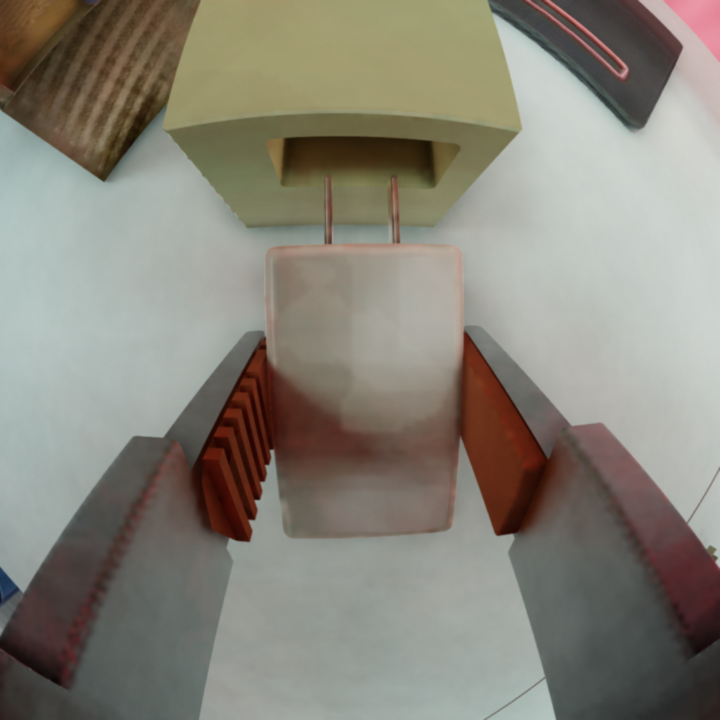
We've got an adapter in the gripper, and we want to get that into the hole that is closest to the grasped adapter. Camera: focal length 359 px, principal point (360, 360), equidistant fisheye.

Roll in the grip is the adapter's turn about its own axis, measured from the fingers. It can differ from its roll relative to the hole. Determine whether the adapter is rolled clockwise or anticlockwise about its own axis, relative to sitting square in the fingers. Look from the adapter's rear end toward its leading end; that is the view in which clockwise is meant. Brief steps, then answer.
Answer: Across its leading end, its midline runs from (324, 180) to (395, 180)
Square in the fingers, that would run from (325, 180) to (395, 179)
So it's rolled about 2° clockwise
=> clockwise

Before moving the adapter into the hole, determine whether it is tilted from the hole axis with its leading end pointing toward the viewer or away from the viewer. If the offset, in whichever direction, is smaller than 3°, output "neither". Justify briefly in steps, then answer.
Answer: Leading end at (360, 179)
50 mm back along its center line: (365, 429)
If it were straight, that would be at (362, 434)
The difference has a component of 4.6 px away from the viewer
At about 1.32 px/mm, that's 4.6 / 1.32 = 3.5 mm
Its rear end leans asin(3.5 / 50) = 4° that way, so its leading end points toward the viewer
=> toward

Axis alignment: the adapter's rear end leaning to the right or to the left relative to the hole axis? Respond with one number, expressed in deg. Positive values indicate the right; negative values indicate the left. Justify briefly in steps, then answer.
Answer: Leading end at (360, 179)
50 mm back along its center line: (365, 429)
If it were straight, that would be at (362, 434)
The difference has a component of 2.8 px to the right
At about 5.09 px/mm, that's 2.8 / 5.09 = 0.6 mm
Its rear end leans asin(0.6 / 50) = 1° that way, so its leading end points to the left
=> 1

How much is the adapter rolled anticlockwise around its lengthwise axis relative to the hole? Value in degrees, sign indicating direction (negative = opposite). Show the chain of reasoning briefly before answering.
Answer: Across its leading end, its midline runs from (324, 180) to (395, 180)
Matched to the hole, that would run from (324, 179) to (395, 180)
So it's rolled about 1° anticlockwise
=> 1

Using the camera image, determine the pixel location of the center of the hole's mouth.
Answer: (361, 164)

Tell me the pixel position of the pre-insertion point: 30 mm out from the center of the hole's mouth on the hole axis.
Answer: (363, 311)

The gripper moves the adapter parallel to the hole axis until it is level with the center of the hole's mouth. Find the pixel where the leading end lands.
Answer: (360, 164)
